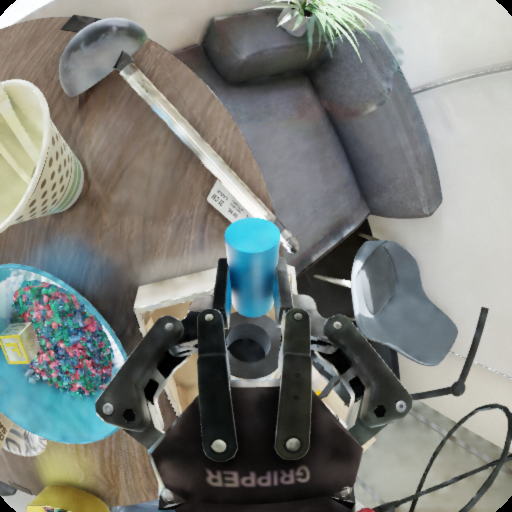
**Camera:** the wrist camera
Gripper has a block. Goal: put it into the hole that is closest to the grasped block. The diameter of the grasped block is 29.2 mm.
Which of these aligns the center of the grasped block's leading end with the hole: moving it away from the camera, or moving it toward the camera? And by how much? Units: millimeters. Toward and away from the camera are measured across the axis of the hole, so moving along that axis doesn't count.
toward, 18 mm
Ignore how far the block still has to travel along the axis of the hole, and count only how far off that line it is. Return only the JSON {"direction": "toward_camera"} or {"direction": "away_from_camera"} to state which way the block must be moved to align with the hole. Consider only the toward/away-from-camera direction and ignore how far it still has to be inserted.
{"direction": "toward_camera"}
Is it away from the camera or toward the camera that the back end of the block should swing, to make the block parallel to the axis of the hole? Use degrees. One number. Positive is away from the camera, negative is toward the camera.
2
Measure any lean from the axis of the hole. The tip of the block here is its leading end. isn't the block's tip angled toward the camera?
no
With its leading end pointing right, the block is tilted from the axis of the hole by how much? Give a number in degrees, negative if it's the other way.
6
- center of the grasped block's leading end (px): (253, 300)
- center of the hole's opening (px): (248, 342)
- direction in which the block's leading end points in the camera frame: [0.00, 0.72, 0.69]
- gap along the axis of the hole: 29 mm
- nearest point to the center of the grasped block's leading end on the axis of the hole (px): (253, 322)
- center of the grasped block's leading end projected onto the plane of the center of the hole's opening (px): (248, 321)
